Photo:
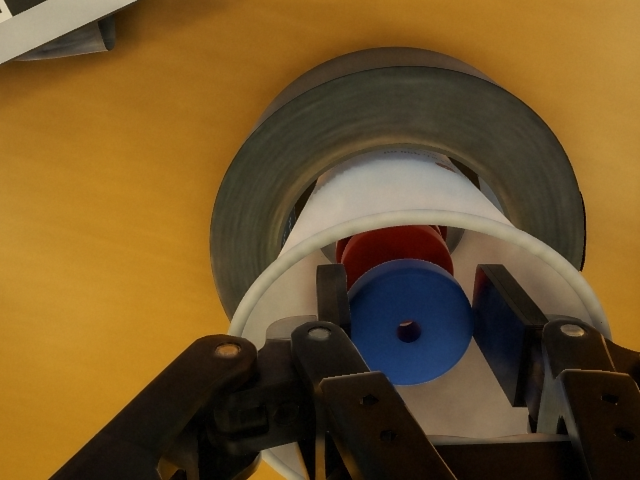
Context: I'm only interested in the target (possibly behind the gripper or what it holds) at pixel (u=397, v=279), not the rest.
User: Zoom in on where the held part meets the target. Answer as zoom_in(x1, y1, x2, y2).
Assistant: zoom_in(300, 170, 520, 390)
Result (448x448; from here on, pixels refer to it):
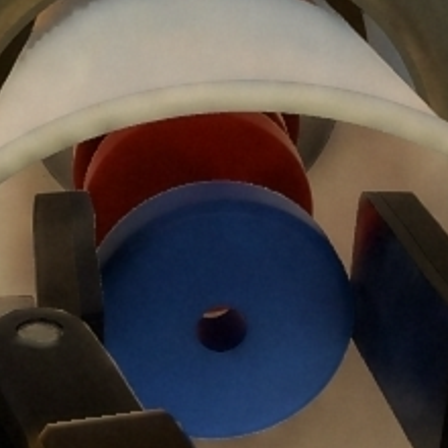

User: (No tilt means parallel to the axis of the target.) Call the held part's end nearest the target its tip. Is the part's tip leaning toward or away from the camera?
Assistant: It's leaning away from the camera.

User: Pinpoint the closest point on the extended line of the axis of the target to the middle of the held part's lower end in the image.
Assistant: (209, 298)

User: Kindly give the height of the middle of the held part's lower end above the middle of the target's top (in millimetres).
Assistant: 22.1 mm

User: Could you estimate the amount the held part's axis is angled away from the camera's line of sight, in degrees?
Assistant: 29°

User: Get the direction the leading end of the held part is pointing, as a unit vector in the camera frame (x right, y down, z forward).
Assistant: [-0.03, -0.35, 0.94]

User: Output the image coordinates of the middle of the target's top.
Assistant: (198, 222)

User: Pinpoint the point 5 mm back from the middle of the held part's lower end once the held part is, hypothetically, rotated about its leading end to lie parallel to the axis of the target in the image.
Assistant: (213, 315)

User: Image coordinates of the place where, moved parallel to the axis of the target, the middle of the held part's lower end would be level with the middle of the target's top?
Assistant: (198, 219)

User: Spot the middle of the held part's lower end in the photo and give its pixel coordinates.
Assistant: (210, 295)

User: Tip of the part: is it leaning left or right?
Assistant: Left.

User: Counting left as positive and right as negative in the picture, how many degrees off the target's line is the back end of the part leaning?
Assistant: -5°
